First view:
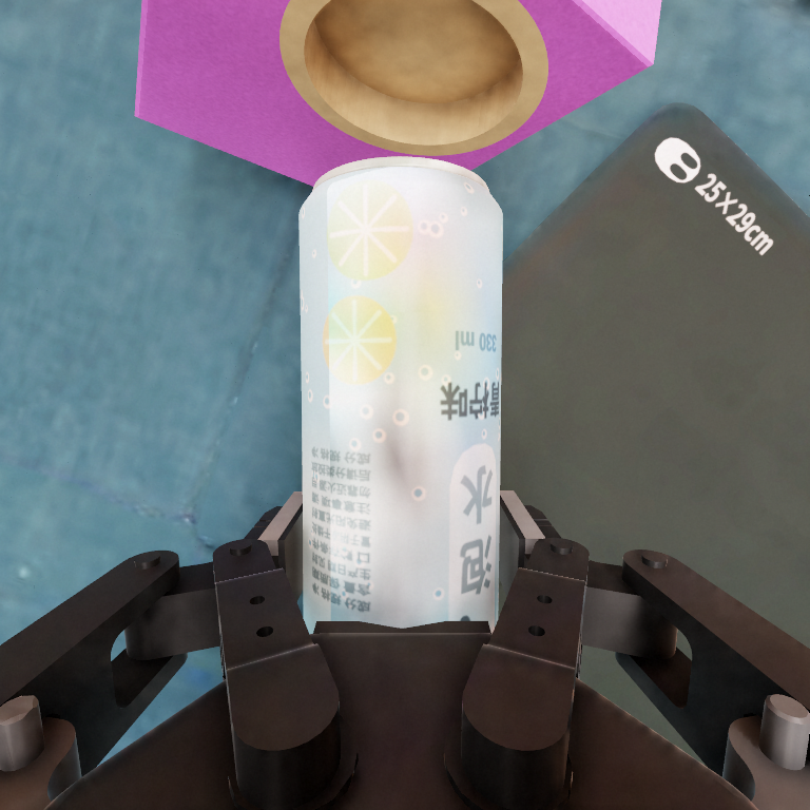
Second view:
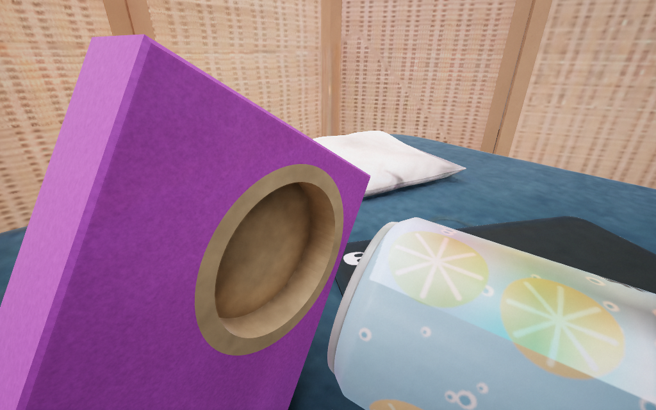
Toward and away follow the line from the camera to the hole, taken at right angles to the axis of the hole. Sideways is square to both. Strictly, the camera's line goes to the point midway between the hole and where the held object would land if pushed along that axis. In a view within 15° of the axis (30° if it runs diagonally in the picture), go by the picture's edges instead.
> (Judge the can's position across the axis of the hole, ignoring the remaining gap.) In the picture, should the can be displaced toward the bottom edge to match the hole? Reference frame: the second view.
Yes
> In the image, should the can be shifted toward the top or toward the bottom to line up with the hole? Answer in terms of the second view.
Toward the bottom
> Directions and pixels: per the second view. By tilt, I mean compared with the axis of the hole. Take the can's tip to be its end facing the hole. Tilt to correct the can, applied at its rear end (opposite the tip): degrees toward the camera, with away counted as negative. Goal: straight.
8°
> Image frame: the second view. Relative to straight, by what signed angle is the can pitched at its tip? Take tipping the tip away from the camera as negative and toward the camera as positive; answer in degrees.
+8°
